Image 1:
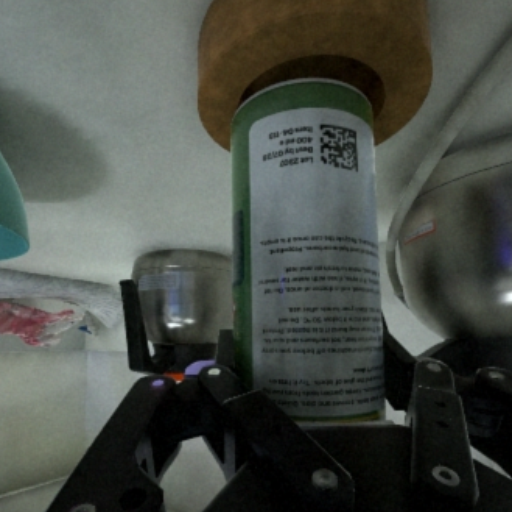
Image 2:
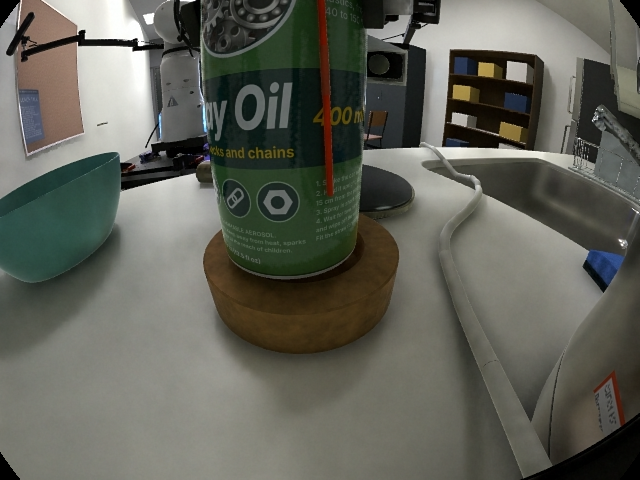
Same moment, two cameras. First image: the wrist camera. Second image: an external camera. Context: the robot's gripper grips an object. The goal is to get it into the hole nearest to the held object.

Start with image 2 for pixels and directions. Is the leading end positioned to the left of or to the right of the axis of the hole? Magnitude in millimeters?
Left, 4.7 mm
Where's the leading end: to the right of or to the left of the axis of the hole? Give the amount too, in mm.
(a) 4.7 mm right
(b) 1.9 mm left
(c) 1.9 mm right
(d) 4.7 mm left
d
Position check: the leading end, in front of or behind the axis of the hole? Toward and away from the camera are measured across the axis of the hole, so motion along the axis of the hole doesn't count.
In front
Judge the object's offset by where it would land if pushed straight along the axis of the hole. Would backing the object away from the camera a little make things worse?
No
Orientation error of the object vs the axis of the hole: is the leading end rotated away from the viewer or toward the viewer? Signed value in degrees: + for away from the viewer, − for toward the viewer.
1
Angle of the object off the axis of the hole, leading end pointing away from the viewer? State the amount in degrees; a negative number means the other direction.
1
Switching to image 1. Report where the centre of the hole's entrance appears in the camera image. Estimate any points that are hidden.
(308, 113)
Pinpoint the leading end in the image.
(299, 125)
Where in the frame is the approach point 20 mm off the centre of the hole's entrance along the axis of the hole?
(309, 155)
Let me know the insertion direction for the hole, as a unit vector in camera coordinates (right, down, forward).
[-0.01, -1.00, 0.09]
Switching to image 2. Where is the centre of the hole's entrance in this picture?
(300, 241)
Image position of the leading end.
(290, 239)
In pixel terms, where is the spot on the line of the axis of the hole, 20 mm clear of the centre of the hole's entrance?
(299, 205)
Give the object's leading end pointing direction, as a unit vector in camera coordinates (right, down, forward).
[0.00, 0.85, 0.53]
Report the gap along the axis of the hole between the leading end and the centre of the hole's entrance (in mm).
3.1 mm
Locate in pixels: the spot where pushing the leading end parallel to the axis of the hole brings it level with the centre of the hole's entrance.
(291, 244)
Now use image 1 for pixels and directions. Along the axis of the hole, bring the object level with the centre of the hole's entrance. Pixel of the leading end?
(299, 119)
